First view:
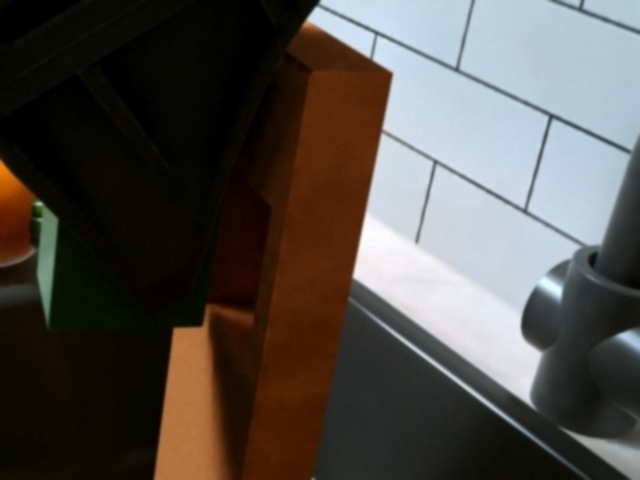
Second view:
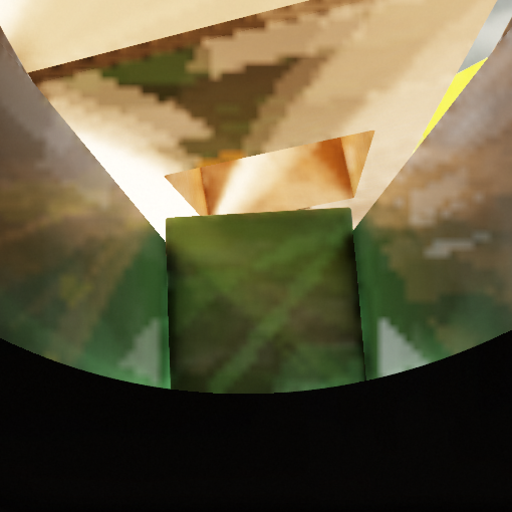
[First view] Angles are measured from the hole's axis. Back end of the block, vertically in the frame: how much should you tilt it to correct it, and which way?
3°, down

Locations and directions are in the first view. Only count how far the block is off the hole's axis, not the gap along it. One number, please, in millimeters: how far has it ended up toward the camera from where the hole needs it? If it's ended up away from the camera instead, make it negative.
-2.2 mm

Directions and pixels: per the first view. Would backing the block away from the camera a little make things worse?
Yes

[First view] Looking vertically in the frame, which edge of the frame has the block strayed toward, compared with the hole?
The top edge

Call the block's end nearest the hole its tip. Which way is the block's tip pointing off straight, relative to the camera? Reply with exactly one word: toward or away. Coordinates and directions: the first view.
toward
